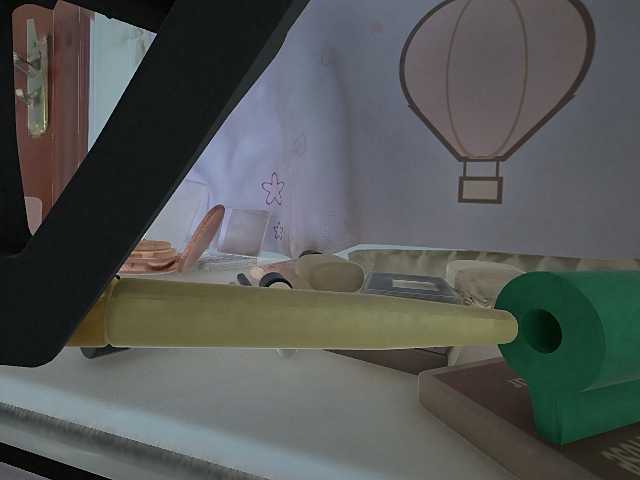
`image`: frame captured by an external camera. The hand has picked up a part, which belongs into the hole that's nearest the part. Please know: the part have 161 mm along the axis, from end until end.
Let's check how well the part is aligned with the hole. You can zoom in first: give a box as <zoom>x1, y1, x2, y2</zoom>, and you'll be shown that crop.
<zoom>390, 240, 630, 480</zoom>
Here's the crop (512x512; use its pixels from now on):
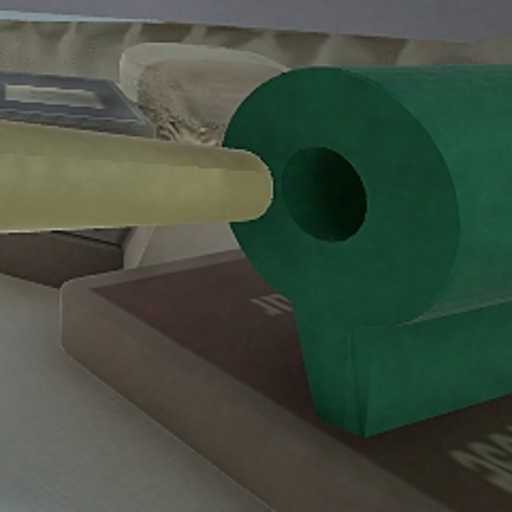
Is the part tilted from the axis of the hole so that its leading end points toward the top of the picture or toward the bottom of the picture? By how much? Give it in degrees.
down, 6 deg
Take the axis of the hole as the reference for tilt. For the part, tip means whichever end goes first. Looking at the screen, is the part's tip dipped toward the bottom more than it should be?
Yes
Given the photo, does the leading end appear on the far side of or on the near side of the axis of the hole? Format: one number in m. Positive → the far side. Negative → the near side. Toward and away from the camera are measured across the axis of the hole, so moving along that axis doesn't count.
-0.0016
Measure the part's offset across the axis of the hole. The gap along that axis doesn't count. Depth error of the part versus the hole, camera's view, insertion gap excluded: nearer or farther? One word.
nearer
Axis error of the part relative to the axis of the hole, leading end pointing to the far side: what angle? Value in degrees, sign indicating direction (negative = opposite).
-3
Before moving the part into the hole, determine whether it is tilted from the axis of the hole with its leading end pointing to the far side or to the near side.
near side
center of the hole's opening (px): (321, 193)
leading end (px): (252, 185)
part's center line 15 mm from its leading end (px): (135, 181)
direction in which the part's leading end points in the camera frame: [0.95, 0.10, 0.31]
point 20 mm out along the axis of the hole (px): (190, 208)
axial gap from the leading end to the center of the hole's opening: 0.0124 m
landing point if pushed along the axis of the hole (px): (330, 177)
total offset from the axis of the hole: 0.0023 m
